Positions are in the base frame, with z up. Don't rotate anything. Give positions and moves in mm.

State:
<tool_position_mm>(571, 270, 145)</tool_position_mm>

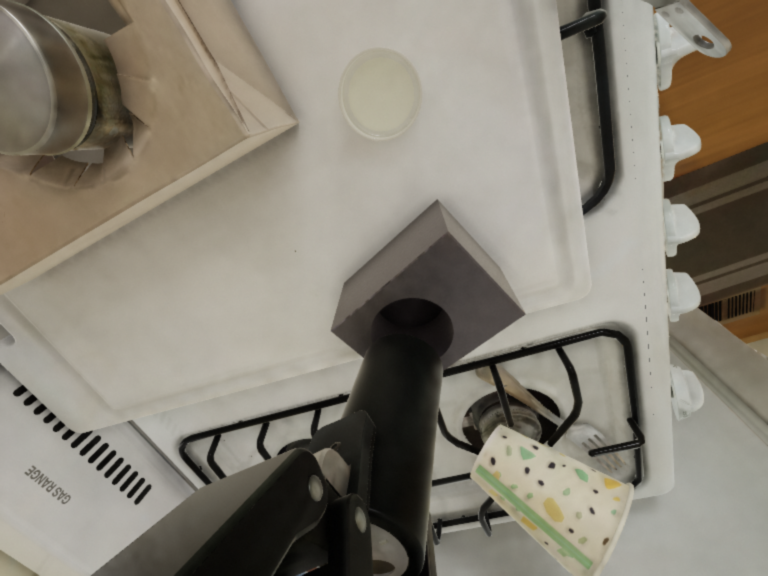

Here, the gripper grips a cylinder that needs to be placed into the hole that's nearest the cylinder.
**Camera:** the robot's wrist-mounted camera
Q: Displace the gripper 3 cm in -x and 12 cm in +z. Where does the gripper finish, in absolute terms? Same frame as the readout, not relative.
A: (541, 270, 265)
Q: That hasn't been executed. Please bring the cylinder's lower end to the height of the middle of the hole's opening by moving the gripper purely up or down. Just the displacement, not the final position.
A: (0, 0, -15)
